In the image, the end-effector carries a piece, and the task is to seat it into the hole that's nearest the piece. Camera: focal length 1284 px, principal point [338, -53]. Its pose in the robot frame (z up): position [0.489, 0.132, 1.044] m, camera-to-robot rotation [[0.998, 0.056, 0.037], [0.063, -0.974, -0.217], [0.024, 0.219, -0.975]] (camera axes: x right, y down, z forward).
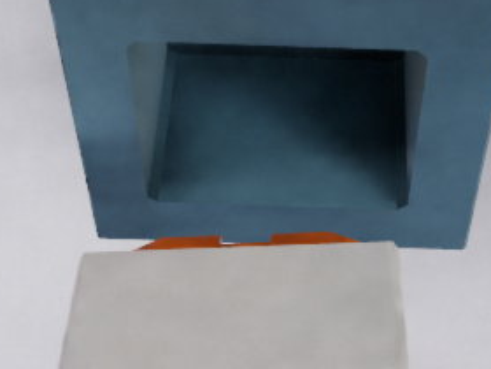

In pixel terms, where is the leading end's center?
[252, 294]
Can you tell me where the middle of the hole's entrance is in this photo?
[277, 132]
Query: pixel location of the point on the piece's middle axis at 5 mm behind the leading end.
[249, 338]
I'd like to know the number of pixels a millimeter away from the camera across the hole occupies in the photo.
5.9
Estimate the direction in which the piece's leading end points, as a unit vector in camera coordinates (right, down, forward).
[-0.02, -0.52, 0.86]
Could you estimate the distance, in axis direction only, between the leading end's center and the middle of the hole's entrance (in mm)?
15.1 mm
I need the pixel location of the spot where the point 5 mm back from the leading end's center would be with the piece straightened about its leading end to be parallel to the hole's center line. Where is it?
[248, 347]
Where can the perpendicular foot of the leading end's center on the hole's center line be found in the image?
[269, 275]
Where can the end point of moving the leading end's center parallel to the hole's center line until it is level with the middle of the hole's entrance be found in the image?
[261, 153]
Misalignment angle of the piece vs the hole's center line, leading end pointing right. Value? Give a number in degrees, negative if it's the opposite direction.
-1
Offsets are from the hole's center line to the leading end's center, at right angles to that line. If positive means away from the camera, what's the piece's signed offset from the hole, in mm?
+3.7 mm
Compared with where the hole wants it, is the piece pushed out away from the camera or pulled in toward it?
Pushed out
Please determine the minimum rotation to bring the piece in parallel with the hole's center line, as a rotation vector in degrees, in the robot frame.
[17, -1, 0]
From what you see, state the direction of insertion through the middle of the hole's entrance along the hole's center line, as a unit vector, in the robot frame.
[0.00, 0.57, -0.82]
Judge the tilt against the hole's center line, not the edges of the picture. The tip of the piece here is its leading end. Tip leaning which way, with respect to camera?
Away from the camera.
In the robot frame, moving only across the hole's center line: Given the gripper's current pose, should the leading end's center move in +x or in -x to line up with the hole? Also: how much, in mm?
+x, 1.4 mm
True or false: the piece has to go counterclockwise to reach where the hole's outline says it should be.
False.
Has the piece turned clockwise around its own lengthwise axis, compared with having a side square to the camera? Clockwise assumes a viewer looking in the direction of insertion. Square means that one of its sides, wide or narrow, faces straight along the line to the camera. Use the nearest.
No
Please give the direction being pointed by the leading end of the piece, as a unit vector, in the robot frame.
[-0.01, 0.32, -0.95]
